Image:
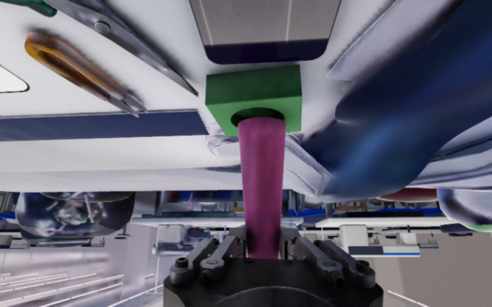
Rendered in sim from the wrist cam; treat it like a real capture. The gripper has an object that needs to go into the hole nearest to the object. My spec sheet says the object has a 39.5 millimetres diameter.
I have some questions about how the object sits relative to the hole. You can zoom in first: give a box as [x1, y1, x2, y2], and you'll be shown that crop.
[200, 87, 420, 307]
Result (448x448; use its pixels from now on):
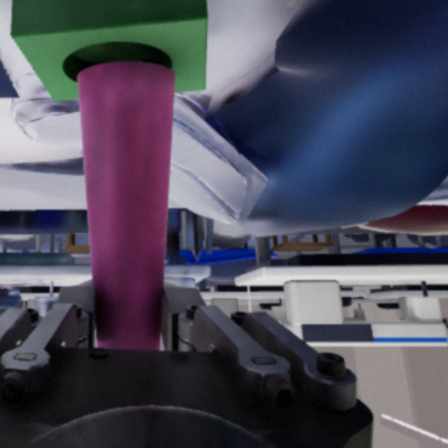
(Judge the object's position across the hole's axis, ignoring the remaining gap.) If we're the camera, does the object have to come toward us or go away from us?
toward us
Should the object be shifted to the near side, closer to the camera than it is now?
Yes
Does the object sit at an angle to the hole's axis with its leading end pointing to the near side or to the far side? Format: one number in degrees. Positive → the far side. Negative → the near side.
-6
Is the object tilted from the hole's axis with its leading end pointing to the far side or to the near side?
Near side
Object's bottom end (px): [126, 77]
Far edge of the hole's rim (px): [118, 89]
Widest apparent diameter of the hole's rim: 110 px
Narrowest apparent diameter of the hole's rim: 48 px
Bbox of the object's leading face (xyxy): [77, 60, 175, 92]
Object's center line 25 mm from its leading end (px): [126, 138]
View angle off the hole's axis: 65°
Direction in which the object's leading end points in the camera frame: [0.01, -0.98, 0.22]
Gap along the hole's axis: 2.8 mm
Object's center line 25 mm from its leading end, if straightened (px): [127, 136]
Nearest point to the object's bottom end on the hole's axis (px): [117, 74]
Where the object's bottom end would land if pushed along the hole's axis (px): [125, 71]
